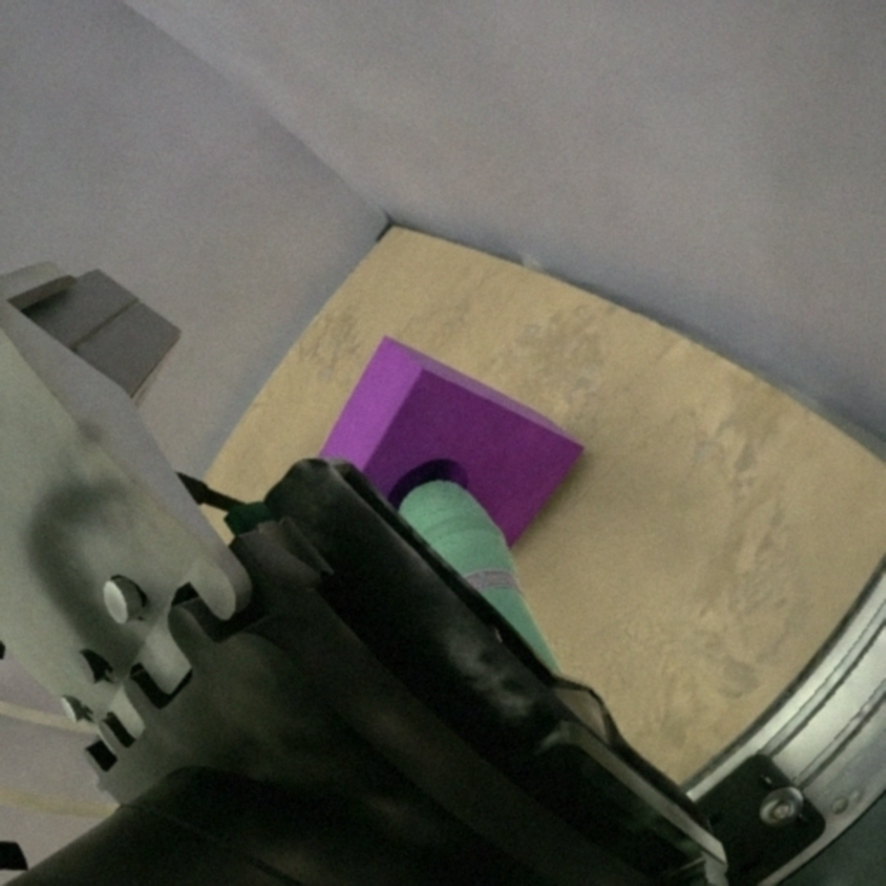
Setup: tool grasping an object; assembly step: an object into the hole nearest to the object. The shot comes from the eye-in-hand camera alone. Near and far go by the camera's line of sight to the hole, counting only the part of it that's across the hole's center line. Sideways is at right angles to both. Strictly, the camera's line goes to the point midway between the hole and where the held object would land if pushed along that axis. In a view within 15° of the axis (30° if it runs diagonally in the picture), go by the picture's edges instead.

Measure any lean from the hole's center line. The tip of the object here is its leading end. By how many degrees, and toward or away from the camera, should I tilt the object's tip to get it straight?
10 degrees, toward the camera.
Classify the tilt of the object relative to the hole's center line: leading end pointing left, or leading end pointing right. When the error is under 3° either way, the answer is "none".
Right
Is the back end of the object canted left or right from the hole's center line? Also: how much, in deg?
Left, 9°
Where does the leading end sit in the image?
(432, 506)
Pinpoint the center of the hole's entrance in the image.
(428, 497)
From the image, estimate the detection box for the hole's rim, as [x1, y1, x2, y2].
[384, 458, 468, 533]
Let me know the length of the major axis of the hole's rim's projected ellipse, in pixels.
94 px
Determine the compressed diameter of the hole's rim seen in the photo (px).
60 px
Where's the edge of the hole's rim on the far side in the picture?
(444, 519)
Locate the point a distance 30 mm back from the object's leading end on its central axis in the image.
(450, 548)
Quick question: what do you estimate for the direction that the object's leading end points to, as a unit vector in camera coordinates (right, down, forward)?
[-0.29, -0.51, 0.81]
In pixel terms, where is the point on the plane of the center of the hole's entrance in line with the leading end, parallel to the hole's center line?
(426, 498)
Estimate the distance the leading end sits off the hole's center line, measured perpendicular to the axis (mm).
1 mm
